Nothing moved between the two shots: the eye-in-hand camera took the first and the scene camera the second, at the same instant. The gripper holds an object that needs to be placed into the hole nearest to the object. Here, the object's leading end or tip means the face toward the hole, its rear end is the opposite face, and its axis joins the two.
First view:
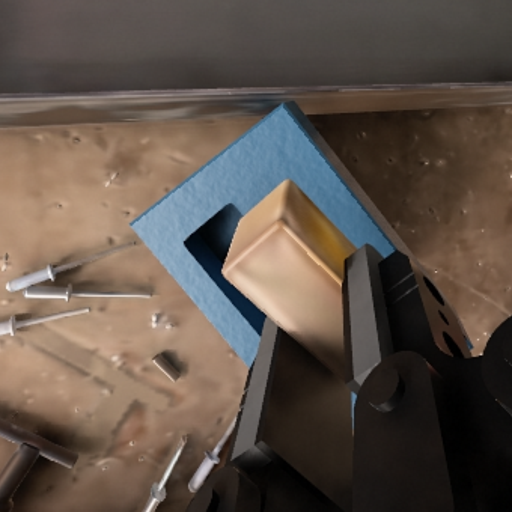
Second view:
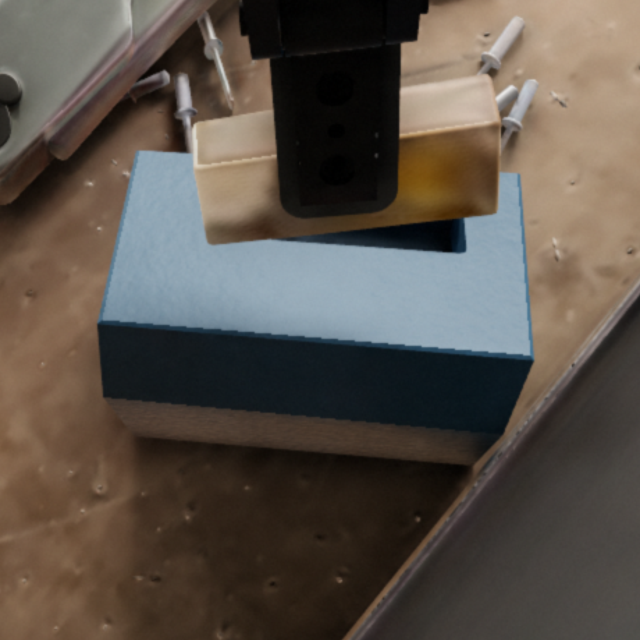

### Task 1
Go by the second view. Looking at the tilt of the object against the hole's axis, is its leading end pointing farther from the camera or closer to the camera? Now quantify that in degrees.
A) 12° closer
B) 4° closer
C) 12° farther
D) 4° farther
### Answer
B
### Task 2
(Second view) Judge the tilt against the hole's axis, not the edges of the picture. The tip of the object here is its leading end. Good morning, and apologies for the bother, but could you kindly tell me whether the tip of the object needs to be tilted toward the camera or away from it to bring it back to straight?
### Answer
Away
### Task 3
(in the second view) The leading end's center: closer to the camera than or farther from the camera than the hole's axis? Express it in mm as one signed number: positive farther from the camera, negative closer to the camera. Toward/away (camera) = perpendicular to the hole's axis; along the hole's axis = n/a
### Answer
-30.2
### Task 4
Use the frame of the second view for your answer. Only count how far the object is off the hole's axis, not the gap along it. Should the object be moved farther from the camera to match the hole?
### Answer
Yes
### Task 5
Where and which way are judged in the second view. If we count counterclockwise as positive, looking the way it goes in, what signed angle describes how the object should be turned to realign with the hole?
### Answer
-2°
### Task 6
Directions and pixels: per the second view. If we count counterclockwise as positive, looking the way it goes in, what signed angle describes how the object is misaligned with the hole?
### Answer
2°
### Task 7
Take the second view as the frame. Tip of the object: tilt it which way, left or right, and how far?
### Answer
12° to the left
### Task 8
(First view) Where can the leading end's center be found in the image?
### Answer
(343, 279)
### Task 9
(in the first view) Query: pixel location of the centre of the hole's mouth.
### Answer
(268, 298)
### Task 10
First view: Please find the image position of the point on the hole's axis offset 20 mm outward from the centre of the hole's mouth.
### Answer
(255, 331)
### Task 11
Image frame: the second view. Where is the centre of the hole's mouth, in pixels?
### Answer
(333, 214)
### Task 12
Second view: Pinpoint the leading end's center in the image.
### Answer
(344, 208)
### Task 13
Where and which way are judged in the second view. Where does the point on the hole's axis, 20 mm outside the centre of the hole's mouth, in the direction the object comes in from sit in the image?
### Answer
(344, 146)
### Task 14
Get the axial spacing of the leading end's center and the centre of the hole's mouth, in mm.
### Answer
27.8 mm
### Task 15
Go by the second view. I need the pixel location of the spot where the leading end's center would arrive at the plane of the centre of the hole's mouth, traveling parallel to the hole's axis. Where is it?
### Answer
(328, 303)
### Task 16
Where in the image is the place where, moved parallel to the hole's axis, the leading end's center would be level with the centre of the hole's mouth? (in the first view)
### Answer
(344, 242)
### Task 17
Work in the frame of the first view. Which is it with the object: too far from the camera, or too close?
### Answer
Too close to the camera, 23.4 mm.
